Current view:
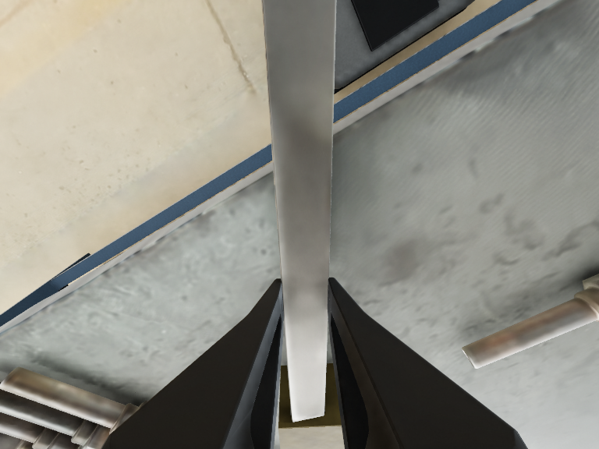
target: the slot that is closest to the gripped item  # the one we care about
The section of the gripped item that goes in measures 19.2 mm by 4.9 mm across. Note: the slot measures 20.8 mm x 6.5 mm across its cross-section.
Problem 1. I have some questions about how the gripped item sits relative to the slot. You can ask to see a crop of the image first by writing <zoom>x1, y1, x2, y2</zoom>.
<zoom>250, 319, 380, 449</zoom>
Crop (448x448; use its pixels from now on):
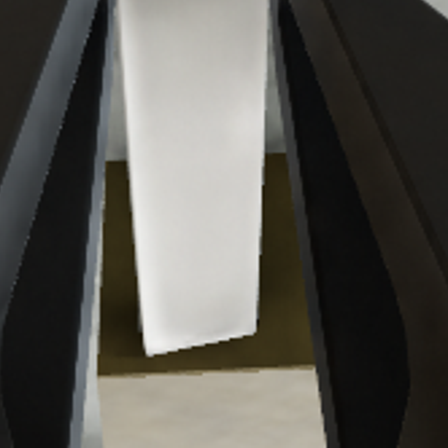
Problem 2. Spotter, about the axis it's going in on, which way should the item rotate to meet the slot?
Clockwise
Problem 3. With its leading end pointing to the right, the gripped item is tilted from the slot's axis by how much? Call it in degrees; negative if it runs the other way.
0
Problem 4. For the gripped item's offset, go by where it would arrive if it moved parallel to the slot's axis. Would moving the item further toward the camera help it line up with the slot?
No
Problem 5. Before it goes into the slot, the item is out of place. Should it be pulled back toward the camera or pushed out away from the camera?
Pushed out
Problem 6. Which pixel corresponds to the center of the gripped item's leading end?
[198, 330]
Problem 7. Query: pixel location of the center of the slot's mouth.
[197, 308]
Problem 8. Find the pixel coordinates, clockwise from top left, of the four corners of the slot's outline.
[138, 291], [255, 286], [259, 326], [137, 332]
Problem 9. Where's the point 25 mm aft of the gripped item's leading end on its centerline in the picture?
[196, 236]
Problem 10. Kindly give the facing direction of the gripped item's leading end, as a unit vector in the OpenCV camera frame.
[0.03, 0.91, 0.41]
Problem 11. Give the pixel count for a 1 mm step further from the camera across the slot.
6.2
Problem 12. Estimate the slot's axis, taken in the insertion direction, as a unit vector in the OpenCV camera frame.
[0.02, 0.91, 0.42]
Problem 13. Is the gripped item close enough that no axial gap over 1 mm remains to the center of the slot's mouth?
yes
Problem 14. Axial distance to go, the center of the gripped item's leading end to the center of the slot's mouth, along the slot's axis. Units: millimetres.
0.0 mm
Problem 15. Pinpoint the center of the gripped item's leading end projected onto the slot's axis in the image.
[197, 308]
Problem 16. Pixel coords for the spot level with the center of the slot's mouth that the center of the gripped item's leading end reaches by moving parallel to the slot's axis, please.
[198, 330]
